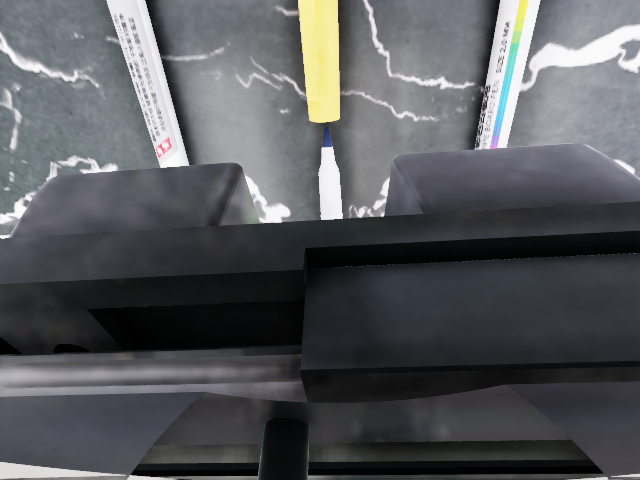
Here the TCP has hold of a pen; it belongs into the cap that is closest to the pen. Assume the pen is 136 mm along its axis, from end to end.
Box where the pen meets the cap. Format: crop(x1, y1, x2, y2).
crop(250, 100, 380, 230)
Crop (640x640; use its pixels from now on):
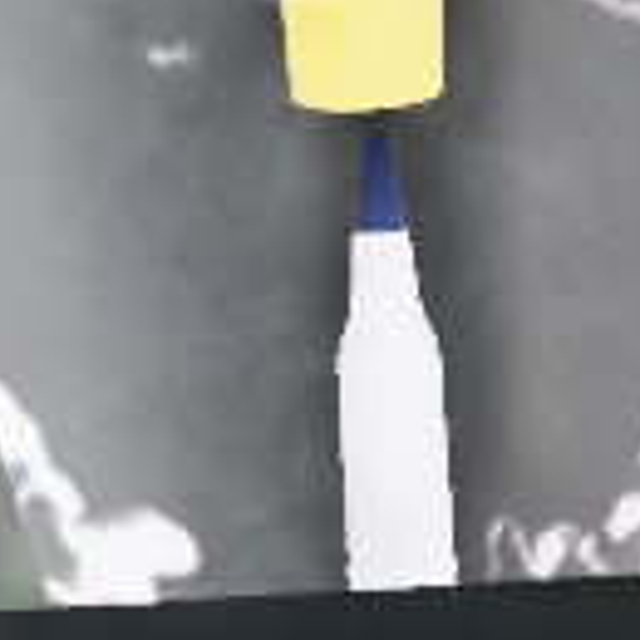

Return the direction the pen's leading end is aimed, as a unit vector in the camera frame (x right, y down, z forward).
[-0.07, -0.95, -0.31]

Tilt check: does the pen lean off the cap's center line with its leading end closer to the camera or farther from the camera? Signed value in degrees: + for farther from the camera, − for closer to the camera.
13

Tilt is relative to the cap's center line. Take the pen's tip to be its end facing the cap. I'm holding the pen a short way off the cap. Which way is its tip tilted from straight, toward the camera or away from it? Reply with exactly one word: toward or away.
away

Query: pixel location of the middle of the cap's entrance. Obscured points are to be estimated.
(367, 93)

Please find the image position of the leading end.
(374, 128)

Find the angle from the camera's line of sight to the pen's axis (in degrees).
89

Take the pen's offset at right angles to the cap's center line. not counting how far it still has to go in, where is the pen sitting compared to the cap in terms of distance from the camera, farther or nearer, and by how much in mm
farther, 4.1 mm

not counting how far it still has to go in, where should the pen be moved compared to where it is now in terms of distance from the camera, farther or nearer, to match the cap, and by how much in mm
nearer, 4.1 mm

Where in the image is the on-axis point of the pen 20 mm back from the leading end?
(391, 396)

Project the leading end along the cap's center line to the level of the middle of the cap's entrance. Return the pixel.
(371, 81)

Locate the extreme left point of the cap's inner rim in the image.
(302, 98)

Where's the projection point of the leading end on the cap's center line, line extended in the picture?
(370, 142)
